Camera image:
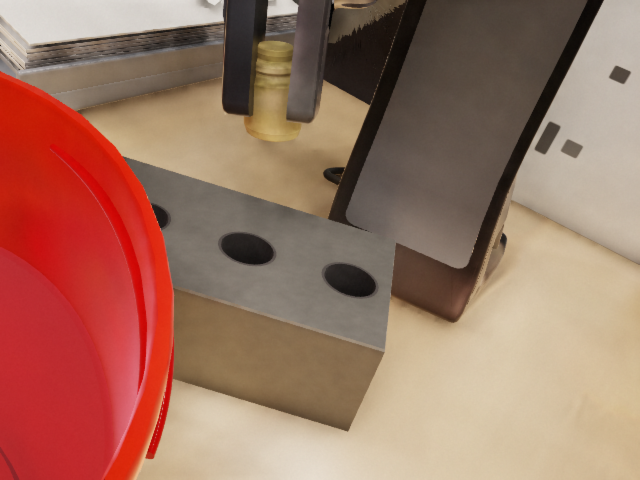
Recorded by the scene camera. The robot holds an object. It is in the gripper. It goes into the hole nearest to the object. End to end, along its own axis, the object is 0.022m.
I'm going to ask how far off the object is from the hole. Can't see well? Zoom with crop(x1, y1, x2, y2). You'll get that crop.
crop(120, 10, 460, 350)
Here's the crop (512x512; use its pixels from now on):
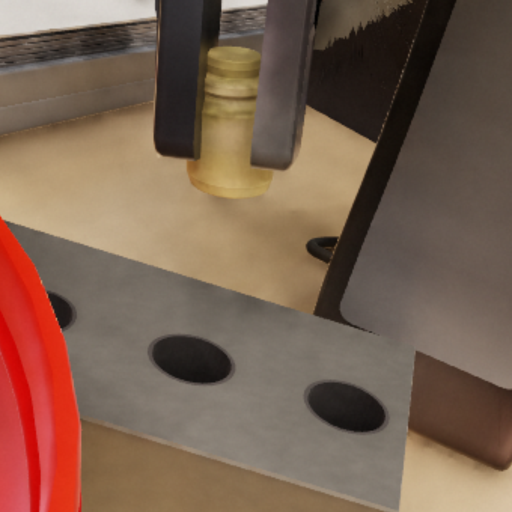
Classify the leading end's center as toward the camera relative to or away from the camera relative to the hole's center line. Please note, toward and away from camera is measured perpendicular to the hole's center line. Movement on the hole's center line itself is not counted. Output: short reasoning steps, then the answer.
Leading end at (229, 184), hole at (191, 359)
Gap along the axis ≈ 35.6 mm
Pushed straight in, it lands at (192, 348)
Its miss has a component of 10.7 px away from the camera
Scale that way ≈ 3.22 px/mm
Offset = 10.7 / 3.22 = 3.3 mm
Answer: Away
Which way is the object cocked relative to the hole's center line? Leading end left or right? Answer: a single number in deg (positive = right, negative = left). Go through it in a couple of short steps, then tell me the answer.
Leading end at (229, 184)
20 mm back along its center line: (234, 65)
If it were straight, that would be at (255, 72)
The difference has a component of 21.9 px left
At about 6.45 px/mm, that's 21.9 / 6.45 = 3.4 mm
Its back end leans asin(3.4 / 20) = 10° that way, so its leading end points right
Answer: +10
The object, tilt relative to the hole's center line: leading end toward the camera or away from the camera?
Toward
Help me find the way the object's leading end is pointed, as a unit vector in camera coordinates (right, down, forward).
[-0.08, 0.83, 0.54]
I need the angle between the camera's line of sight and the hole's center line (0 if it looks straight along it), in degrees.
52°
